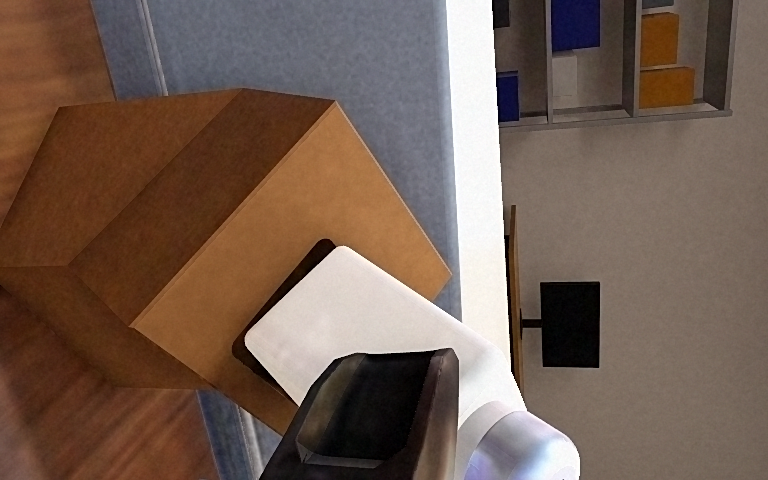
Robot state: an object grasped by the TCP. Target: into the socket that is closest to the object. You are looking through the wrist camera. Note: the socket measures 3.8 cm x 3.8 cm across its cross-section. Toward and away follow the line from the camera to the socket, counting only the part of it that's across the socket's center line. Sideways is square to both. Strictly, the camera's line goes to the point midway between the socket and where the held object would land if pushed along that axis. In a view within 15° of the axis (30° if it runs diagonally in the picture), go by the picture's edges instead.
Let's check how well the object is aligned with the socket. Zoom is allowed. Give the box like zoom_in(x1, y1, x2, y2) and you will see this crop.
zoom_in(180, 20, 640, 480)
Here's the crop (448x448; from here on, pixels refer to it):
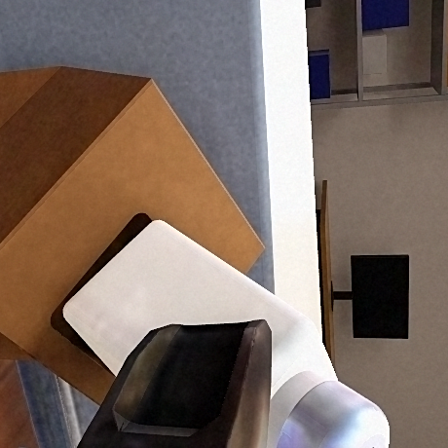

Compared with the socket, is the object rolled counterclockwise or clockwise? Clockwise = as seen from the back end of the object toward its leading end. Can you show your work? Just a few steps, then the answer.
Across its leading end, its midline runs from [90, 345] to [180, 256]
Matched to the socket, that would run from [94, 349] to [177, 252]
So it's rolled about 6° clockwise
Final answer: Clockwise

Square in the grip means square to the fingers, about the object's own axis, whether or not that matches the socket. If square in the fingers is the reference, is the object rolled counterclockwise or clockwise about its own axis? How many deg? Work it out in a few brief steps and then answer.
Across its leading end, its midline runs from [90, 345] to [180, 256]
Square in the fingers, that would run from [92, 348] to [178, 253]
So it's rolled about 4° clockwise
Final answer: Clockwise, 4°
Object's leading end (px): [137, 299]
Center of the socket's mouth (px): [134, 301]
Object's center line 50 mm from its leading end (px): [266, 393]
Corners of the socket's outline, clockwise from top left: [141, 207], [206, 284], [127, 387], [44, 321]
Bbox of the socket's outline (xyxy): [44, 207, 206, 387]
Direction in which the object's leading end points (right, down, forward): [-0.63, -0.30, 0.72]
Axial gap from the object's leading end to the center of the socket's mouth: 1.0 mm
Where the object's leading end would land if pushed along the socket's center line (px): [135, 298]
